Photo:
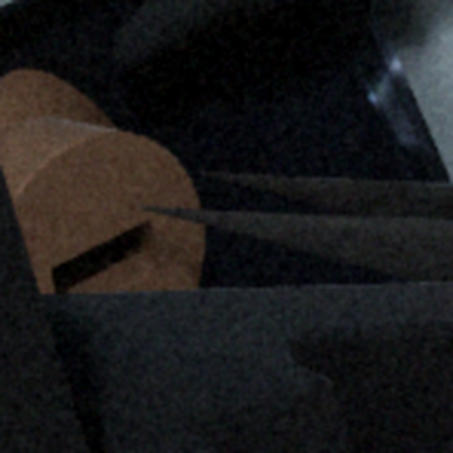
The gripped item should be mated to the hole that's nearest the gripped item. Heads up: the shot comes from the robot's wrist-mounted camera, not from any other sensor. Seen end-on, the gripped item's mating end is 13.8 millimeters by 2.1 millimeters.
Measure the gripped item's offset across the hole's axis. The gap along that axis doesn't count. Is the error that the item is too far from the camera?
Yes

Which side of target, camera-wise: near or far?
Far.

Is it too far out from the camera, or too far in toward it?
Too far out from the camera, 2.2 mm.

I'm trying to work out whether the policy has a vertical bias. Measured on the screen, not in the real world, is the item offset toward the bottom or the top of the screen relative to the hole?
Top

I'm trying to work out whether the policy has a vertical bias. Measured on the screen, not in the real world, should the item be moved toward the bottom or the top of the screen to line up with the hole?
Bottom

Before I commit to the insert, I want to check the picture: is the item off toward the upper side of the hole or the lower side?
It's off toward the upper side in the picture.

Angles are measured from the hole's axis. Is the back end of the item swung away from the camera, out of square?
Yes

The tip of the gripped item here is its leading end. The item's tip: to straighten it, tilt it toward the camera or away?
Away, by 6°.

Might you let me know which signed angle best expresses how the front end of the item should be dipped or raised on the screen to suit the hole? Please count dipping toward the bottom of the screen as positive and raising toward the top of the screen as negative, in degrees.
-5°

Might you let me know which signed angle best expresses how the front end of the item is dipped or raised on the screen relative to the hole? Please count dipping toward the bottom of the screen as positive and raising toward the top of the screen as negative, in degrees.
+5°

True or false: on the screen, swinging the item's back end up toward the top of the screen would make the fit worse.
True
